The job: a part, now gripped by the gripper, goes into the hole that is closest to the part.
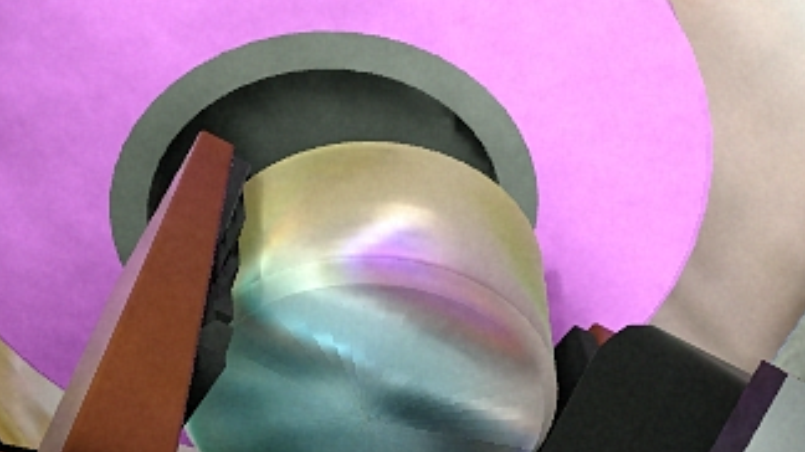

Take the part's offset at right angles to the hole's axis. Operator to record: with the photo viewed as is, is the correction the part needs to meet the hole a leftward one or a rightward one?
Leftward
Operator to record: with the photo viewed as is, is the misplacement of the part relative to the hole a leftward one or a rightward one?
Rightward
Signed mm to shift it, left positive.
5.8 mm
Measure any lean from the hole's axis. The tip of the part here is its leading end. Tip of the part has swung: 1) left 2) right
2
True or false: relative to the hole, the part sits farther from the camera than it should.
True
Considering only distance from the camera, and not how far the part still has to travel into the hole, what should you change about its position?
Move it closer to the camera
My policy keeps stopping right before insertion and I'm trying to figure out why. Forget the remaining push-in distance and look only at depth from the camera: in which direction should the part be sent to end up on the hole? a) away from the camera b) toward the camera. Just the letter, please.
b
